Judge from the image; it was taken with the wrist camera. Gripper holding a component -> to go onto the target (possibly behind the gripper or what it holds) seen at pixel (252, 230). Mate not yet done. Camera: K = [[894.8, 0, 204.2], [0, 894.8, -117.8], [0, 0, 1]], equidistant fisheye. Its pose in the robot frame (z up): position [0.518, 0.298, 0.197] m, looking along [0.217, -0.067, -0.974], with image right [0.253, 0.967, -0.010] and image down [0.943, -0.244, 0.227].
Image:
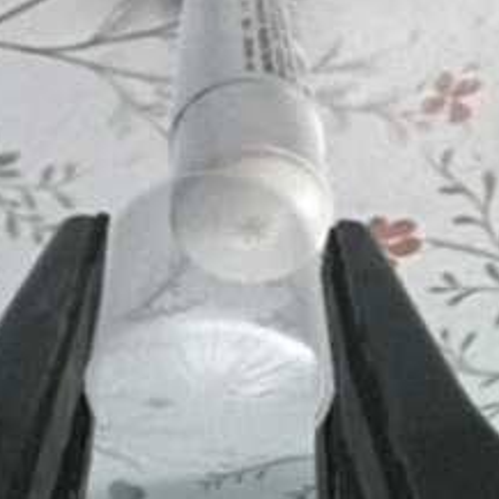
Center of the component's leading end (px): x=211, y=257
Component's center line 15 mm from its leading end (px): x=210, y=335
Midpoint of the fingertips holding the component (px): x=212, y=261
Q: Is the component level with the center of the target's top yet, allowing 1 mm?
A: No
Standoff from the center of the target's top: 12.6 mm
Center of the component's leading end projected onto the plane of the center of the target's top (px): x=211, y=202
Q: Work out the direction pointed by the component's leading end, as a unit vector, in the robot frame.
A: [0.02, 0.00, -1.00]
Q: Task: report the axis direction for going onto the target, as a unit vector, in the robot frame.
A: [0.00, 0.00, -1.00]
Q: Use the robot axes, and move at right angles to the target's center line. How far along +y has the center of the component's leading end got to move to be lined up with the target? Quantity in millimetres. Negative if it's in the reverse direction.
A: 4.3
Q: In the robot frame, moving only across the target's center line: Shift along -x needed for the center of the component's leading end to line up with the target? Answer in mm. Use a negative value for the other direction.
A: -6.0
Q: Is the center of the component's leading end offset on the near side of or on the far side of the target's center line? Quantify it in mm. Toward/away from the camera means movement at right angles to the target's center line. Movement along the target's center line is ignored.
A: Near side, 5.0 mm
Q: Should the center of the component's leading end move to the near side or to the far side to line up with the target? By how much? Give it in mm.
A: Far side, 5.0 mm
